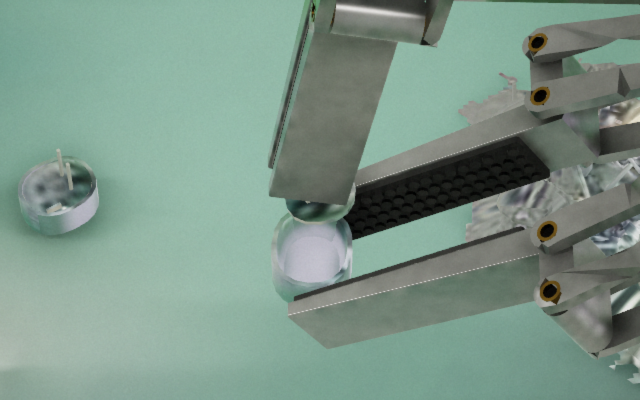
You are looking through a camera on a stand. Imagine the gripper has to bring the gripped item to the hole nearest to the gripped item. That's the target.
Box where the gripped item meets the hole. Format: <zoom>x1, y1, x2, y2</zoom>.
<zoom>240, 120, 450, 330</zoom>
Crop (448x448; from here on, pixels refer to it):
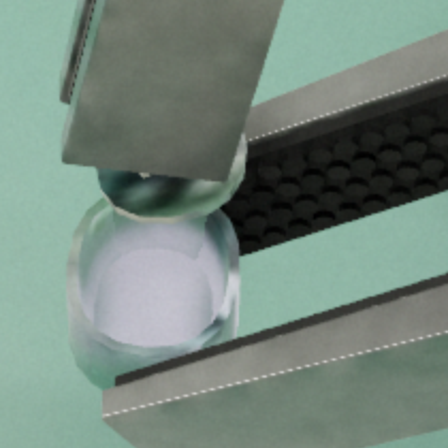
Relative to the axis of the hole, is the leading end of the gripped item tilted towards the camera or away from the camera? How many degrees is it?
towards, 11°
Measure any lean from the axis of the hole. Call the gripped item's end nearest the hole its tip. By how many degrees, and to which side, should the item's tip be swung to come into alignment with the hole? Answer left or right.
8 degrees, left
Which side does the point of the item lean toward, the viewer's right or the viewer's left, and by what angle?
The viewer's right, 8°
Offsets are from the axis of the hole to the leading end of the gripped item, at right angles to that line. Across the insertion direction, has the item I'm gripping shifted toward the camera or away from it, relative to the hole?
It has shifted away from the camera.
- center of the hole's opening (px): (154, 269)
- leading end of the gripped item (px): (171, 157)
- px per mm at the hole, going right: 7.5
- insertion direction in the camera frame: [-0.01, 0.56, 0.83]
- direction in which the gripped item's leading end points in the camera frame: [0.14, 0.70, 0.71]
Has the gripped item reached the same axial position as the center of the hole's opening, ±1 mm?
no
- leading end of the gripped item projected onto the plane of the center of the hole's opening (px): (170, 215)
